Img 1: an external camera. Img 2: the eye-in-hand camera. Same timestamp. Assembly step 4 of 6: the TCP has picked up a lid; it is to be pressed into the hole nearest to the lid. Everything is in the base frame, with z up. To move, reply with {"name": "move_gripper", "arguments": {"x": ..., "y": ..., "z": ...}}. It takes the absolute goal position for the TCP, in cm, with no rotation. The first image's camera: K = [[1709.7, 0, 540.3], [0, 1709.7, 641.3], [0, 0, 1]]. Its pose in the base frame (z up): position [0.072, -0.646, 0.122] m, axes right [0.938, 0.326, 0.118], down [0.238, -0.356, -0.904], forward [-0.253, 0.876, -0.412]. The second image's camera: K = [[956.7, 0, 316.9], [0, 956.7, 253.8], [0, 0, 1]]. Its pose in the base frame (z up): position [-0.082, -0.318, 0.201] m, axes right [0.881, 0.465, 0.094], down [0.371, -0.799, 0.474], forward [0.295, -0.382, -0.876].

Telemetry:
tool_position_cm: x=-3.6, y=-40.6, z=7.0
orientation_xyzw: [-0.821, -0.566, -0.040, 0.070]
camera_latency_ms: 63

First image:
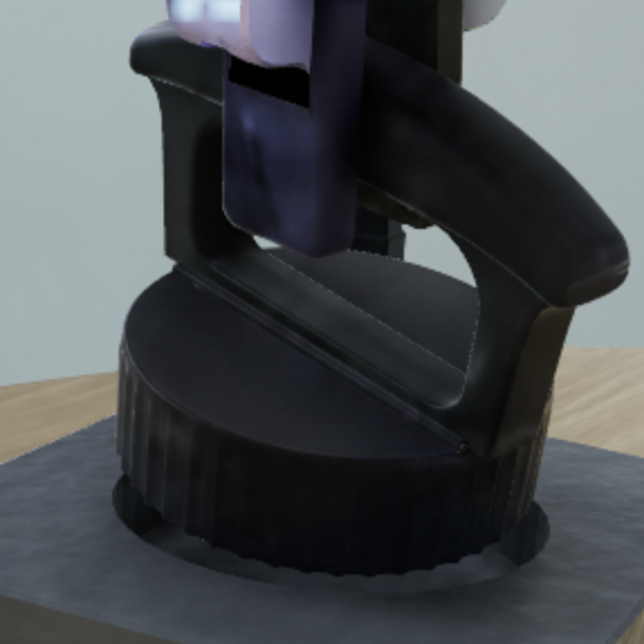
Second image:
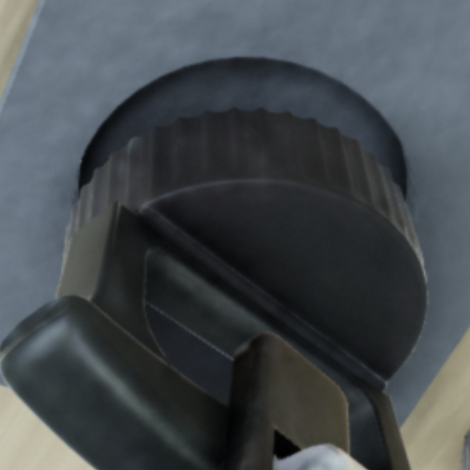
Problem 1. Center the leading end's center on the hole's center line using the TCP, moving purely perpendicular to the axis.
{"name": "move_gripper", "arguments": {"x": -3.5, "y": -40.5, "z": 7.0}}
